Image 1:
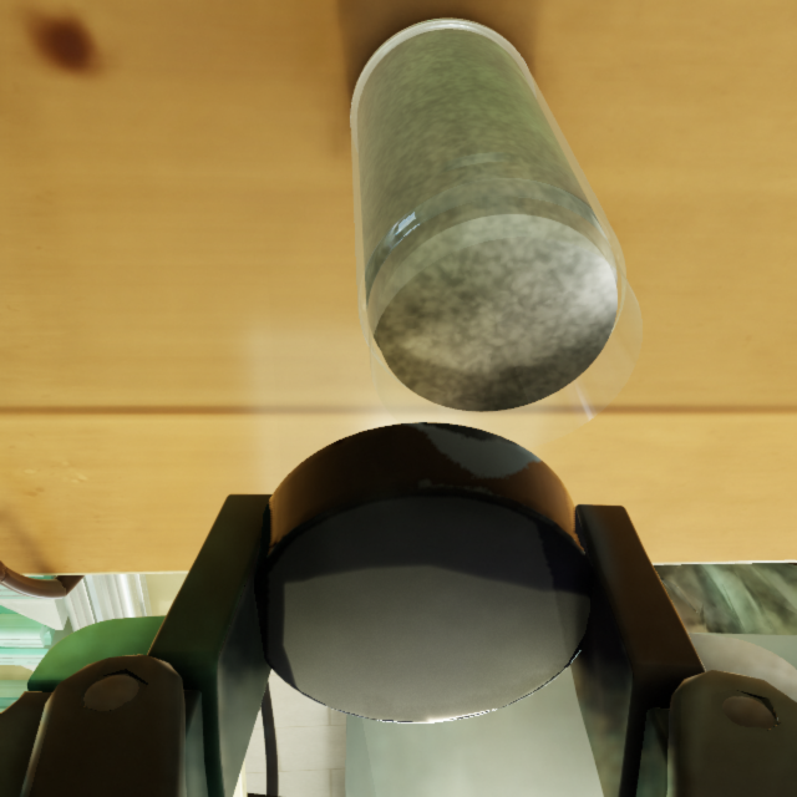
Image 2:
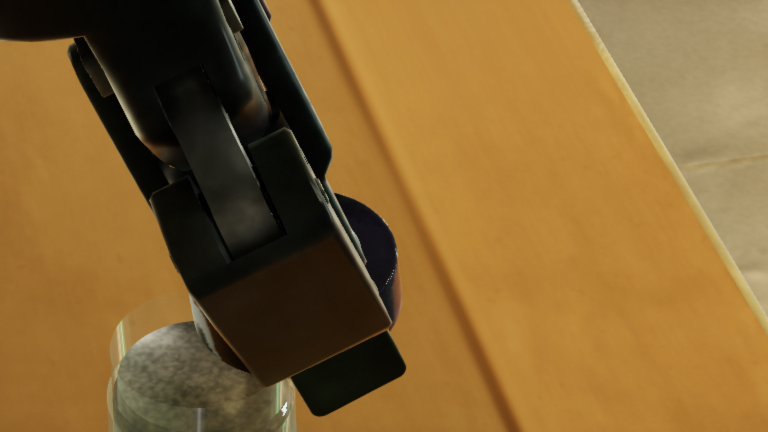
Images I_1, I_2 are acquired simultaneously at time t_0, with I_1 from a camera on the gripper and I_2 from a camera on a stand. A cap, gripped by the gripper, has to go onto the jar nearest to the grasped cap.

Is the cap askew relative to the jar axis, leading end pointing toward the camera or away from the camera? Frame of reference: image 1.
away
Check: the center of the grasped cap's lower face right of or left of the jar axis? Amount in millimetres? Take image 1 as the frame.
16.7 mm left
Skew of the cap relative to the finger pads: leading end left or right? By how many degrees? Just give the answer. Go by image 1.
3 degrees left
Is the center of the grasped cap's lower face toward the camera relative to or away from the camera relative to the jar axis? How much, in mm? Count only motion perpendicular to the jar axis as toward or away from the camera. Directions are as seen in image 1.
15.7 mm away
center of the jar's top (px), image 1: (497, 322)
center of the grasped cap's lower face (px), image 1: (419, 548)
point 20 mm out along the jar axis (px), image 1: (520, 411)
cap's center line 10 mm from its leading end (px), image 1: (422, 604)
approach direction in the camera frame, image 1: [-0.06, -0.66, 0.75]
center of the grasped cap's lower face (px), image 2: (297, 302)
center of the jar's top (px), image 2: (200, 374)
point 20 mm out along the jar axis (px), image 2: (198, 306)
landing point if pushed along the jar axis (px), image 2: (297, 398)
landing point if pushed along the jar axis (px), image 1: (405, 415)
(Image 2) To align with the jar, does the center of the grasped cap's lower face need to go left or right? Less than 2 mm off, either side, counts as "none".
left
